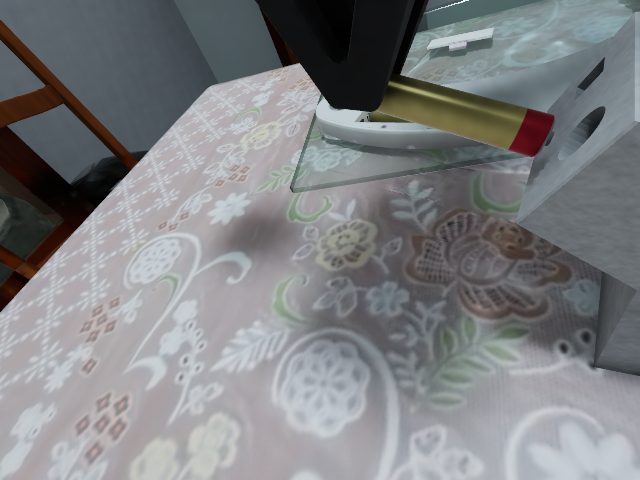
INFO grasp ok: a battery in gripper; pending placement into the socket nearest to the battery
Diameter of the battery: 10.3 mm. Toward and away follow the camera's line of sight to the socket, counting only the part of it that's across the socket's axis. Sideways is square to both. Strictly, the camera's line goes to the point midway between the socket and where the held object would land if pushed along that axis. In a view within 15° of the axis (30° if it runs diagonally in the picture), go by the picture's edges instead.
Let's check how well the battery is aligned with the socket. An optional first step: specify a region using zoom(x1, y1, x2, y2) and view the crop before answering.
zoom(320, 0, 640, 320)
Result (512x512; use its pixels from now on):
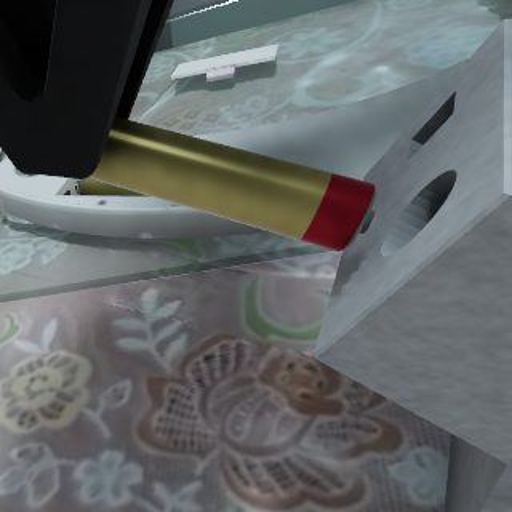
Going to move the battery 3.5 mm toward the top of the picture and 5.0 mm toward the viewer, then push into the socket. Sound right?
No. Swing the battery's rear end 11° toward the top of the picture and 4° toward the viewer, pivoting on its leading end. Then make that move, and push it straight in.
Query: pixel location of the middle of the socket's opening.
(416, 214)
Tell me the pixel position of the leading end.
(369, 222)
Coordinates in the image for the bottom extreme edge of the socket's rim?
(382, 255)
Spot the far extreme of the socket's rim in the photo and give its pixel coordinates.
(404, 209)
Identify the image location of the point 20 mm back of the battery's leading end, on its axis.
(235, 185)
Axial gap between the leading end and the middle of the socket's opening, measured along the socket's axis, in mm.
3.1 mm
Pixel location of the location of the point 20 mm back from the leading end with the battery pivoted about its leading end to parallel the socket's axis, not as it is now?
(247, 161)
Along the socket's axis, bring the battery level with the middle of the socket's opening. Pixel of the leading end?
(388, 232)
